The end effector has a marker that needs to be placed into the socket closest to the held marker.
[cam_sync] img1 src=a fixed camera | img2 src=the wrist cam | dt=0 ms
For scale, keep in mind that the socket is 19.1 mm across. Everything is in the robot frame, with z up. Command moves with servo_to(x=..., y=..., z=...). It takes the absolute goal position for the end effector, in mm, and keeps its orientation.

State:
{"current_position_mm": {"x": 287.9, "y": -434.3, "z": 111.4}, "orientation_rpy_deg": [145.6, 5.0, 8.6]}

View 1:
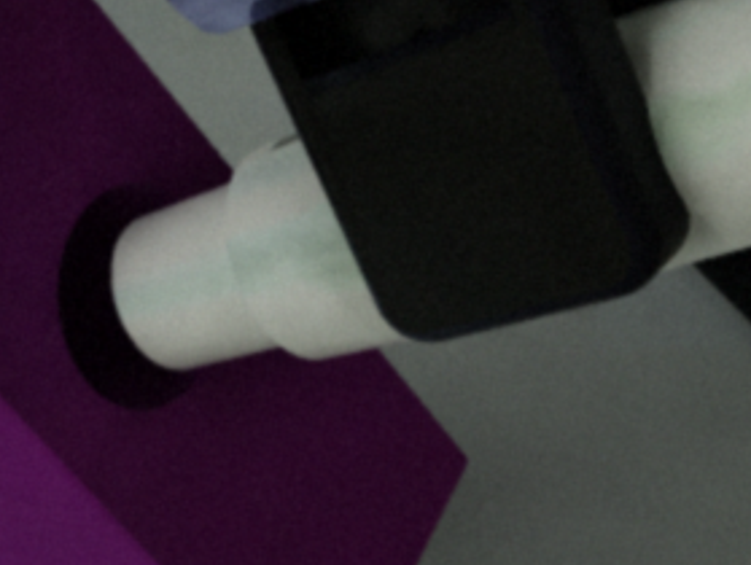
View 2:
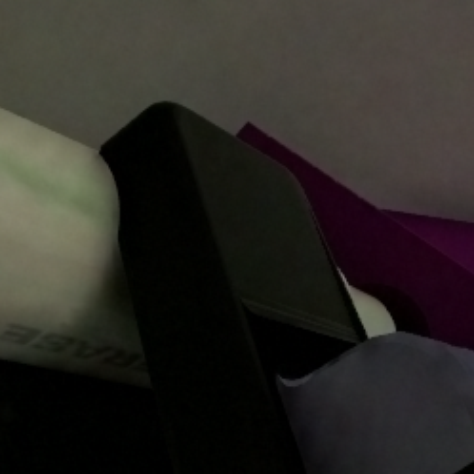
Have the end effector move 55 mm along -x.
servo_to(x=232.9, y=-434.3, z=111.4)
